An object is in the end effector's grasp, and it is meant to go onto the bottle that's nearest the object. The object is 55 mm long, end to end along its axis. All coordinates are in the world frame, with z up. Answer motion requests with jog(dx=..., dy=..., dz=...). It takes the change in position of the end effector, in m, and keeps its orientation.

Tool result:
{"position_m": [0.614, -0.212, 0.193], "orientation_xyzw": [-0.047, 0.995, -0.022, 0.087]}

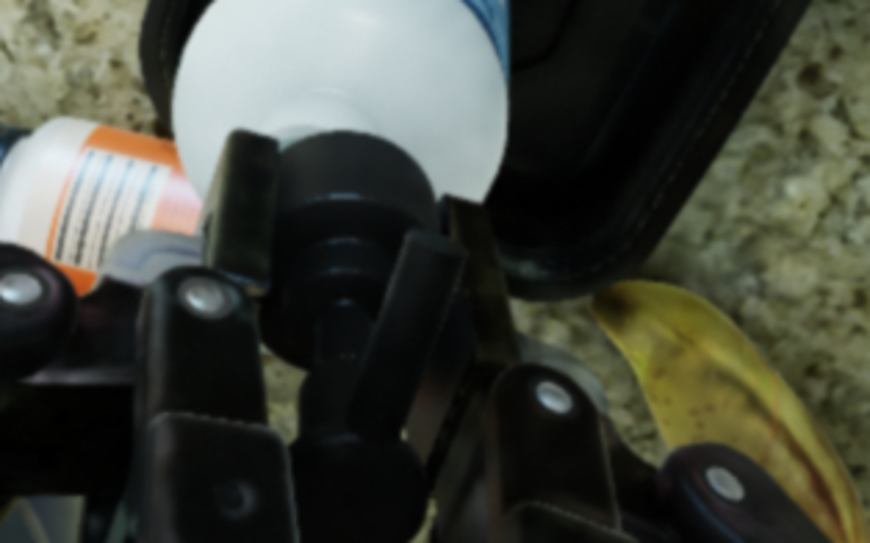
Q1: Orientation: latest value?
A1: [-0.047, 0.995, -0.022, 0.087]
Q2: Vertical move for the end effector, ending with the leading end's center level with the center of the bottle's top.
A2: jog(dx=0.000, dy=0.000, dz=-0.020)
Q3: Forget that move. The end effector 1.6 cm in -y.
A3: jog(dx=0.000, dy=-0.016, dz=0.000)
